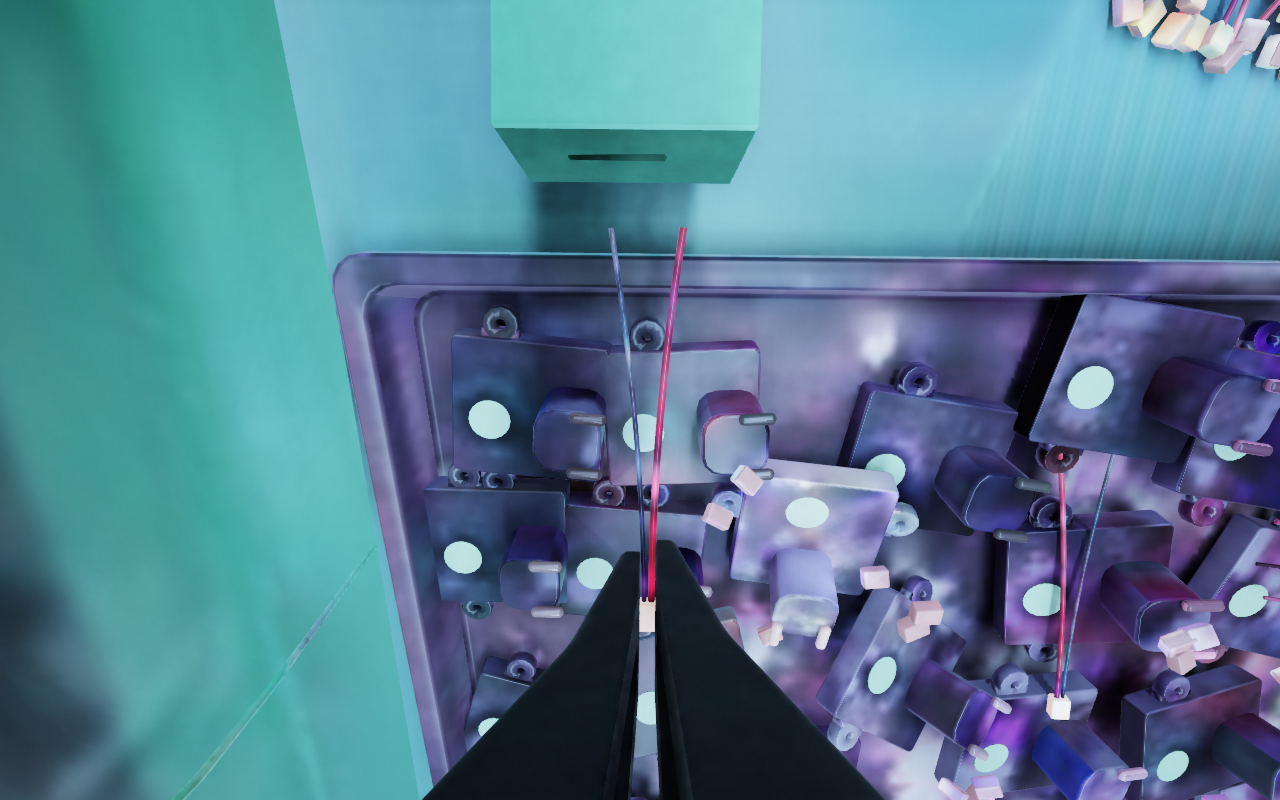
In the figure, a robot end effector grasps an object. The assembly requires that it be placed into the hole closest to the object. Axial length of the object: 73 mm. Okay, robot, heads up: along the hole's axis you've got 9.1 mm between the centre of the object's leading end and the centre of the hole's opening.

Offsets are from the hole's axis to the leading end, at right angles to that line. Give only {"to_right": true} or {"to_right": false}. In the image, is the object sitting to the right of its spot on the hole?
{"to_right": true}
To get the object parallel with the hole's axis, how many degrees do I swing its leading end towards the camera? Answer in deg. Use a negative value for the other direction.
-10
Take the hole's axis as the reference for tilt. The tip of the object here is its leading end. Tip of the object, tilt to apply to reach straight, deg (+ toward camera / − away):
-10°
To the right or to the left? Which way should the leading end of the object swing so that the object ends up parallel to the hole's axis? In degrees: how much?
Right, 1°
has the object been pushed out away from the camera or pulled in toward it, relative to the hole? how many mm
pushed out away from the camera, 4.9 mm
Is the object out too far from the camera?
Yes
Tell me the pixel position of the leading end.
[647, 226]
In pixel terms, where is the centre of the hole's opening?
[617, 157]
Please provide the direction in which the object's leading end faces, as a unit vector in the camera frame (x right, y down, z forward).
[0.00, -0.97, -0.25]
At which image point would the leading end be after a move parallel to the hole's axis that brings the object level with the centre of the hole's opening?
[648, 167]
